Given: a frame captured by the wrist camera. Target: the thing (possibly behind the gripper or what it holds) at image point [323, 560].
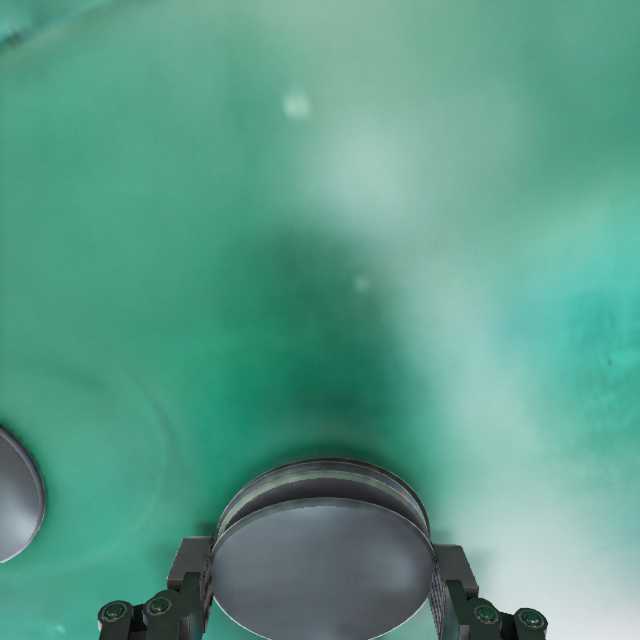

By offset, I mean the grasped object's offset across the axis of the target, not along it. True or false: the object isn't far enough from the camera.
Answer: True
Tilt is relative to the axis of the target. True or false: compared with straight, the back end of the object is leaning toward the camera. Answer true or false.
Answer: false
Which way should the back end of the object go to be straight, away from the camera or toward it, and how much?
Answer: Toward the camera, 6 degrees.
